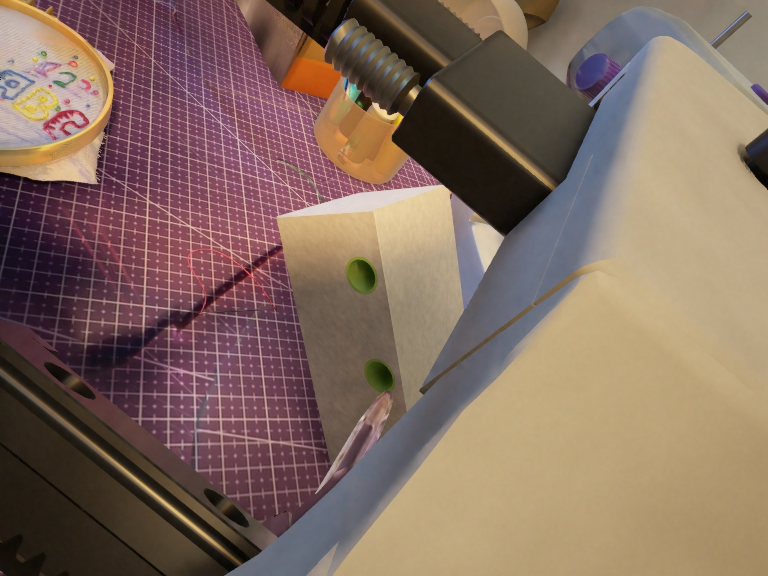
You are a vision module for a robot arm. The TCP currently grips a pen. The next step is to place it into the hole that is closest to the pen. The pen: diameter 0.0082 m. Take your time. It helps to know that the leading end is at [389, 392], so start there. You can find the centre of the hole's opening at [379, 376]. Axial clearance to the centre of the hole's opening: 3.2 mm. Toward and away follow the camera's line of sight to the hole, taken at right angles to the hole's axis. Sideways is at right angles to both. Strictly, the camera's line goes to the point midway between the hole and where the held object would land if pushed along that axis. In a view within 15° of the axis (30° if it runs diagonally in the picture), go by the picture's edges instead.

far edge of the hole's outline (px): [371, 383]
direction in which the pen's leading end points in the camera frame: [0.37, -0.48, 0.79]
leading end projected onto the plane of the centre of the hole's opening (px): [394, 388]
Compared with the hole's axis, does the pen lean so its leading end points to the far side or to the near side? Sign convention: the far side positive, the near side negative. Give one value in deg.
1.5
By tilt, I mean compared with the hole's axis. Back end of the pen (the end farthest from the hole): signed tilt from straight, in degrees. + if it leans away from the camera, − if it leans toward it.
-1.5°
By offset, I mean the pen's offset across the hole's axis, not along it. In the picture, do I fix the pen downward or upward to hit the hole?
Fix it upward in the picture.
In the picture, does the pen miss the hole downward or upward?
It misses downward in the picture.
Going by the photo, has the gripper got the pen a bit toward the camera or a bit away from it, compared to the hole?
A bit toward the camera, 2 mm.
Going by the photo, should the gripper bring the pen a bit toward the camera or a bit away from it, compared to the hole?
A bit away from the camera, 2 mm.
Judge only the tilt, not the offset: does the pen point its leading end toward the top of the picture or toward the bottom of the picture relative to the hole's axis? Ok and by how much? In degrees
up, 14.6 degrees
